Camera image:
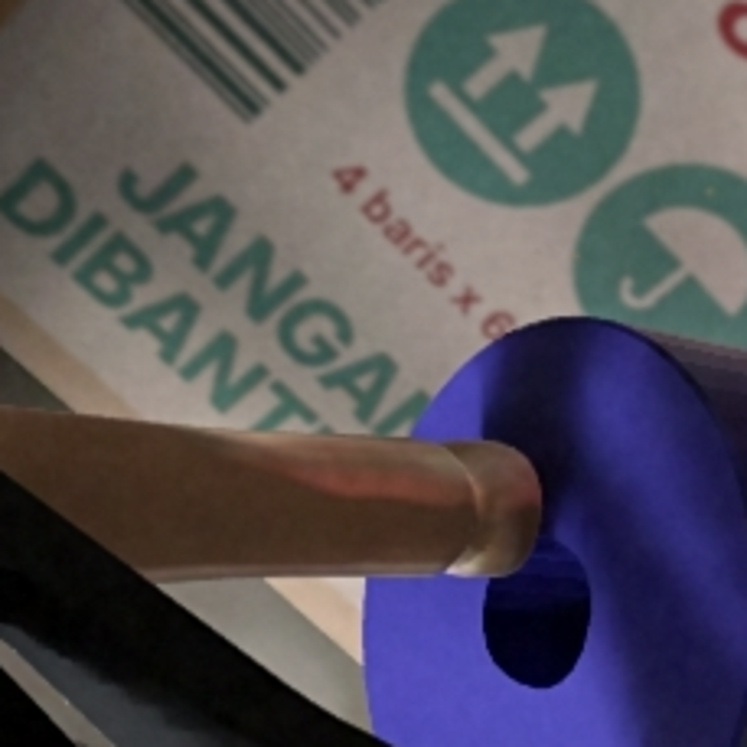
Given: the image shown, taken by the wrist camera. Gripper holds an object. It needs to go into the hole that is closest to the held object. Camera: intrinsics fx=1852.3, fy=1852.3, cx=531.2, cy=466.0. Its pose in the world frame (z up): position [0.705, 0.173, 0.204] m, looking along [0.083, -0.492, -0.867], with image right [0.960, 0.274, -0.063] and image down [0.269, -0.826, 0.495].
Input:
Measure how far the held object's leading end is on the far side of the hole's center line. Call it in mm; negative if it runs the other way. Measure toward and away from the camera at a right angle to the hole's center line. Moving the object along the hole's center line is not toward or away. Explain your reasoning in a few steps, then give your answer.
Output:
Leading end at (493, 508), hole at (535, 611)
Gap along the axis ≈ 2.2 mm
Pushed straight in, it lands at (510, 510)
Its miss has a component of 33.8 px further from the camera
Scale that way ≈ 6.41 px/mm
Offset = 33.8 / 6.41 = 5.3 mm
Answer: 5.3
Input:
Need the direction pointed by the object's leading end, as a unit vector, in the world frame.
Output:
[0.75, -0.17, -0.64]
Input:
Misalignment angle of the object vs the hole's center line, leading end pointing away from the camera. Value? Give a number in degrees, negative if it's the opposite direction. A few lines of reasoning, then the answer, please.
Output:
If it were straight, the object would be seen about 50° from end-on
It's seen about 47° from end-on
Its rear end leans 50 - 47 = 3° nearer to the camera, so its leading end points further from the camera
Answer: 3
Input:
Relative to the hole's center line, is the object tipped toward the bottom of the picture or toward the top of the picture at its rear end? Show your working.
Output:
Leading end at (493, 508)
50 mm back along its center line: (56, 500)
If it were straight, that would be at (39, 456)
The difference has a component of 43.0 px toward the bottom of the picture
At about 11.95 px/mm, that's 43.0 / 11.95 = 3.6 mm
Its rear end leans asin(3.6 / 50) = 4° that way, so its leading end points toward the top of the picture
Answer: down
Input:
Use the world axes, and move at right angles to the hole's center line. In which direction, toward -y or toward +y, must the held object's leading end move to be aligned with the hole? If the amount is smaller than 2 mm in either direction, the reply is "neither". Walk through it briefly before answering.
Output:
Move toward the bottom of the picture ≈ 9.9 mm, along [0.18, -0.82, 0.54]
Move further from the camera ≈ -5.3 mm, along [-0.57, -0.53, -0.63]
y: 9.9 × -0.82 + -5.3 × -0.53 = -5.3 mm
Answer: -y
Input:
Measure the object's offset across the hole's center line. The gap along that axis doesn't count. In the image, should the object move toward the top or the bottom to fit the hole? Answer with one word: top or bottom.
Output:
bottom
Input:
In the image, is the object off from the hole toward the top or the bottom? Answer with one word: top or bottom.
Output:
top
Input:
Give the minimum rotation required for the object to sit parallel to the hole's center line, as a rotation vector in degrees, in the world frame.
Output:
[-2, -5, -1]
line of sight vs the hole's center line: 49 degrees
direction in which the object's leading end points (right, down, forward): [0.71, 0.03, 0.70]
